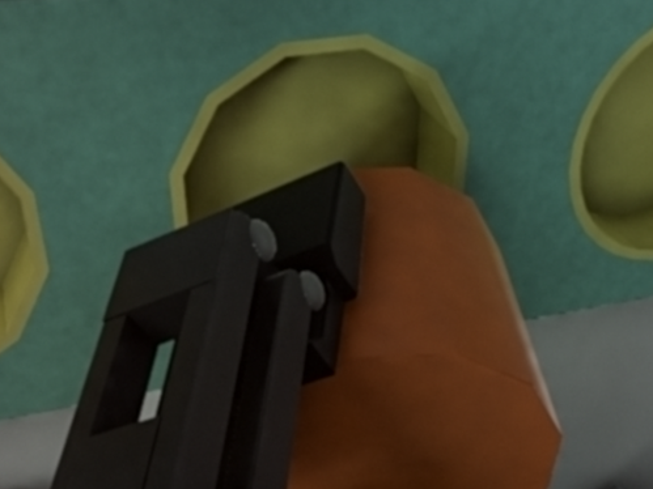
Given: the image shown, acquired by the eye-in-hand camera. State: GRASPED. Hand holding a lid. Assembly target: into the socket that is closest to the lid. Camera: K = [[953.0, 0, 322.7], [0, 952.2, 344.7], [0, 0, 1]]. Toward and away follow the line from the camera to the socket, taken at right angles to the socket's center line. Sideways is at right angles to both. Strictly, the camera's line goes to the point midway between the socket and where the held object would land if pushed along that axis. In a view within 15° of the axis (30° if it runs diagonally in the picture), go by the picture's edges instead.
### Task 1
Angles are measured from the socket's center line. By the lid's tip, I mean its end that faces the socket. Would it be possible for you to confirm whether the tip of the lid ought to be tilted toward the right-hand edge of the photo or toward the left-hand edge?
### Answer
It ought to be tilted toward the left-hand edge.

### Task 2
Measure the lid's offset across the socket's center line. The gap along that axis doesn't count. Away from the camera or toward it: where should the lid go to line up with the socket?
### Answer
Toward it

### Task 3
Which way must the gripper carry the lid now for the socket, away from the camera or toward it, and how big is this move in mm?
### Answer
Toward the camera, 10.5 mm.
